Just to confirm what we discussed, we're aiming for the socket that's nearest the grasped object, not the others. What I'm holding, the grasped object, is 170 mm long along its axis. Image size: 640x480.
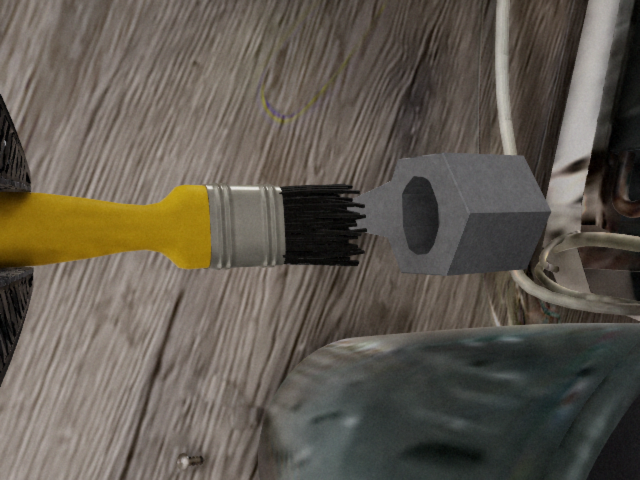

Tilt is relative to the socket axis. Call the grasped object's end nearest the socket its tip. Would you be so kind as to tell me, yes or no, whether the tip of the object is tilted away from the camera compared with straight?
Yes
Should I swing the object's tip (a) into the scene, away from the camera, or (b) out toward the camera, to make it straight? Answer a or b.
b
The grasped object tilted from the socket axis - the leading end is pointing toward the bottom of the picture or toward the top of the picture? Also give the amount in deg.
0.7 deg down
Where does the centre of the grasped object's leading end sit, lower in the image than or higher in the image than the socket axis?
Lower
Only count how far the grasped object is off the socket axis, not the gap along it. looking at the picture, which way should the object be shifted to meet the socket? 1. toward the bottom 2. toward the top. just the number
2
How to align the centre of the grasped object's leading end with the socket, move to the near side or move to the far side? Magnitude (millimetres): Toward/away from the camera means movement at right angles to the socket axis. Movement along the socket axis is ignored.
0.4 mm to the near side
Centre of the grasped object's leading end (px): (353, 224)
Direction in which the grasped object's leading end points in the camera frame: [0.83, -0.02, 0.56]
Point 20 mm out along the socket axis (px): (377, 216)
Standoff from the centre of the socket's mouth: 30.2 mm
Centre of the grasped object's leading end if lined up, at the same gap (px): (353, 216)
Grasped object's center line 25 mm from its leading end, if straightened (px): (291, 226)
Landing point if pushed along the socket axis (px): (419, 222)
